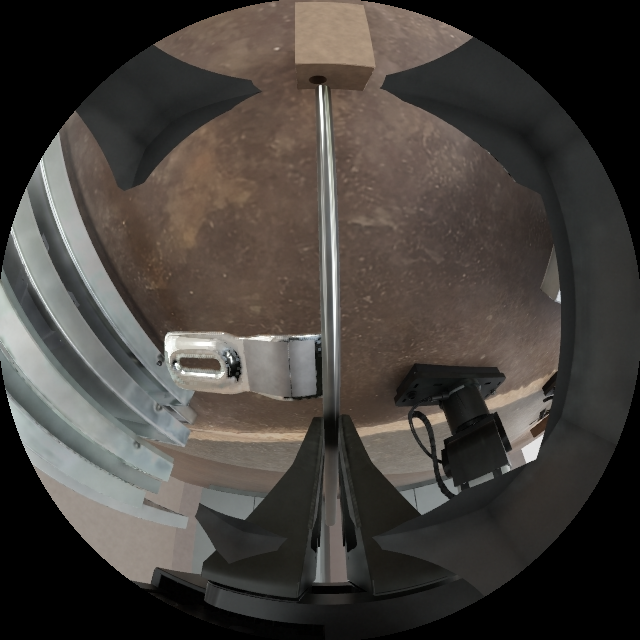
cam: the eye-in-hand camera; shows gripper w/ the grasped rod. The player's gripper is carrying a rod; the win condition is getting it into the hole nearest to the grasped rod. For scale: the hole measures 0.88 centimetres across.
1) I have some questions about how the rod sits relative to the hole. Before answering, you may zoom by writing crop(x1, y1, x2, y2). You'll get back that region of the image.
crop(250, 40, 350, 140)
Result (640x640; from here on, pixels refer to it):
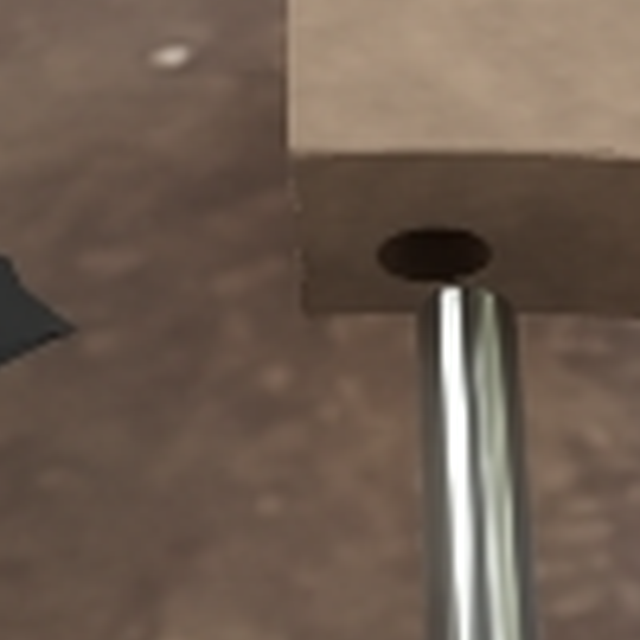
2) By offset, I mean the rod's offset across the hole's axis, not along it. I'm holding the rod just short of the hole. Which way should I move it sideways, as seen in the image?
Left.
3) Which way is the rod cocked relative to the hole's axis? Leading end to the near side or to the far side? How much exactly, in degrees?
15° to the far side
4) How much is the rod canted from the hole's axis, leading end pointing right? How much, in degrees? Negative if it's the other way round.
0
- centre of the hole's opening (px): [434, 255]
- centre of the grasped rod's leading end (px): [465, 309]
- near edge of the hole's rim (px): [432, 227]
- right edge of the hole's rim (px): [492, 253]
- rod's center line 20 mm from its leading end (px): [474, 478]
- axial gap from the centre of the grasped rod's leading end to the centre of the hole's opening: 7.1 mm
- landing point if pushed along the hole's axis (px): [461, 244]
